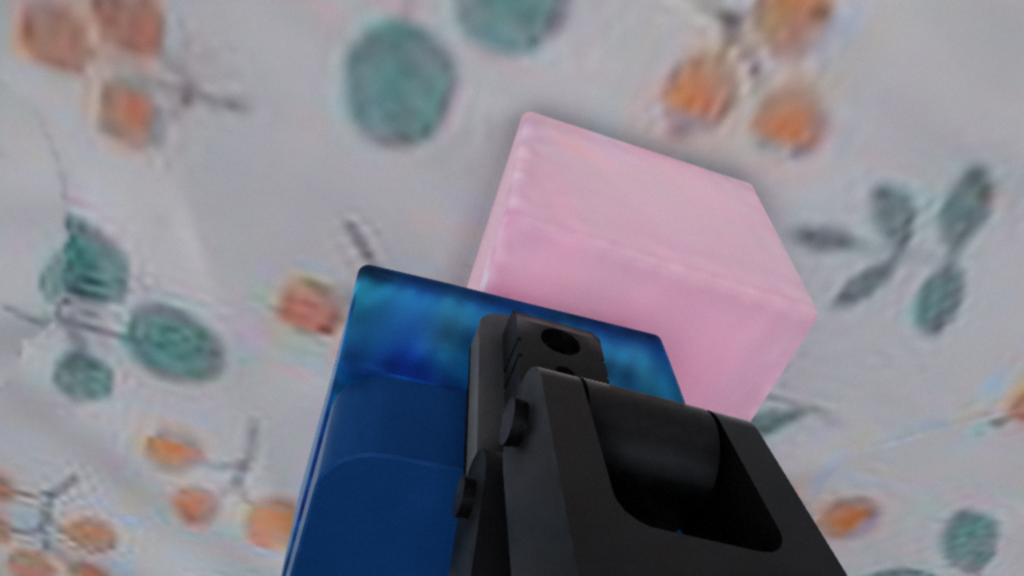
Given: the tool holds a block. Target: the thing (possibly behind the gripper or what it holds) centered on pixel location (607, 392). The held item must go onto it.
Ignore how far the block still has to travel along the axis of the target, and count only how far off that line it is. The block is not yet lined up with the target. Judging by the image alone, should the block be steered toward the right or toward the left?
Toward the right
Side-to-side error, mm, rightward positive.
-30.2 mm
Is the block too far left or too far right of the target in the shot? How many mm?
Left, 30.2 mm
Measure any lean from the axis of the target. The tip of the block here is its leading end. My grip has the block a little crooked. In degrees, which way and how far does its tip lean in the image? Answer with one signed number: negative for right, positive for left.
8°
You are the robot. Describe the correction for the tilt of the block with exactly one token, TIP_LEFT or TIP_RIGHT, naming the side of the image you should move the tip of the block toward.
TIP_RIGHT
